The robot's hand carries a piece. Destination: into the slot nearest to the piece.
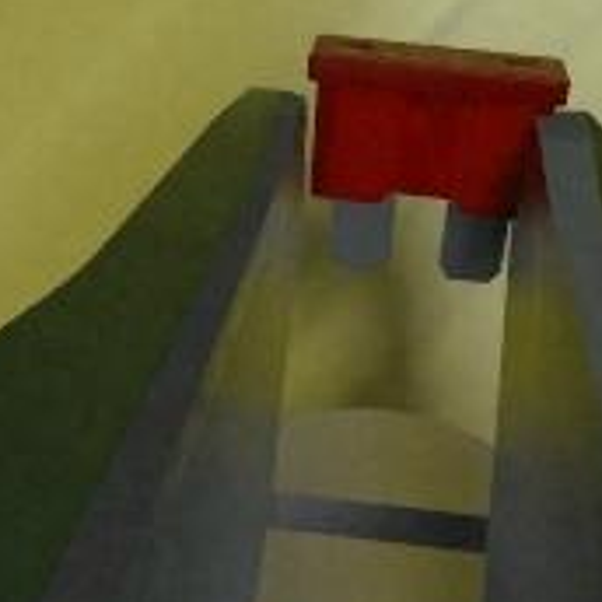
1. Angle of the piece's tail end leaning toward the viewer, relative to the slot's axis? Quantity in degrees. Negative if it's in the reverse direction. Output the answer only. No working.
5

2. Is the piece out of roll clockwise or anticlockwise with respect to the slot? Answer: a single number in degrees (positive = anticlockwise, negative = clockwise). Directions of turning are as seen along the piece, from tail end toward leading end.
-1

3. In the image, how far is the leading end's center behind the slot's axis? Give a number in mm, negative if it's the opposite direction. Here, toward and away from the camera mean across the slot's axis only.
6.1

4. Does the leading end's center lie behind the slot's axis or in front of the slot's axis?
behind

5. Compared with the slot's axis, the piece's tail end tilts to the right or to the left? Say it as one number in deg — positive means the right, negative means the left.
0

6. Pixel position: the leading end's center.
[412, 273]

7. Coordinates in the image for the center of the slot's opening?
[381, 522]

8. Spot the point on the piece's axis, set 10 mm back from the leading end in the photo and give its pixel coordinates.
[425, 167]

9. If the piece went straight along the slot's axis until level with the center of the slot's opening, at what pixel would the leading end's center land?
[387, 476]
